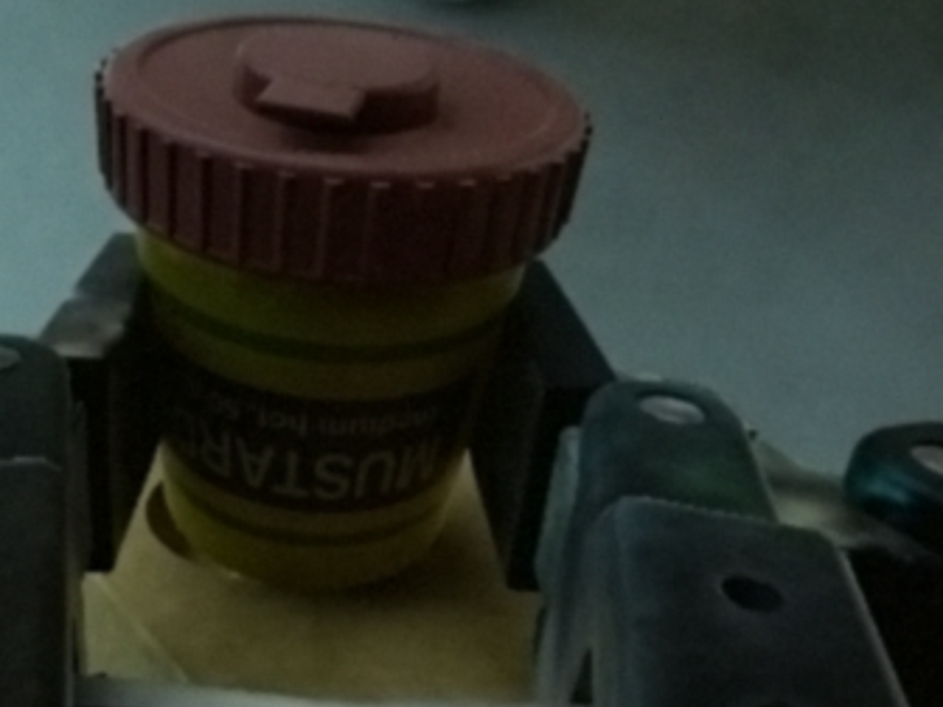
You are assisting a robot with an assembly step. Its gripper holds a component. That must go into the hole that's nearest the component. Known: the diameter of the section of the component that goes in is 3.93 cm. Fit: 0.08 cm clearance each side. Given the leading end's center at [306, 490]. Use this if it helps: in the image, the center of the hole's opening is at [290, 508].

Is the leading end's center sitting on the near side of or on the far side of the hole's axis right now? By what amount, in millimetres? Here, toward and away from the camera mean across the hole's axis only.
6.4 mm to the near side
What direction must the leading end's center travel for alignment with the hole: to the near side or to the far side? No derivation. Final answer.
Far side
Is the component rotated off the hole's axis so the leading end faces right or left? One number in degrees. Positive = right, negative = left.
-1.0
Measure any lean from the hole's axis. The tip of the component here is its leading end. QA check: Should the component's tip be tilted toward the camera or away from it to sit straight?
The tip should be tilted 14.7° toward the camera.
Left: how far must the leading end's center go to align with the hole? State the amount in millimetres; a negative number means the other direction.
2.1
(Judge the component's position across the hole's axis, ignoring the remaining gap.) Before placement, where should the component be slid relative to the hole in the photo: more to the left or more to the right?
It should be slid more to the left.
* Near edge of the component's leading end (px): [299, 594]
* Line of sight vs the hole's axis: 62.3°
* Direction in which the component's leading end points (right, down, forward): [-0.09, 0.78, 0.62]
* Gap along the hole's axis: 6.3 mm
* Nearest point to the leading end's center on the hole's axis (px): [292, 468]
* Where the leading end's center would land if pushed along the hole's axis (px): [303, 531]
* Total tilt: 14.7°
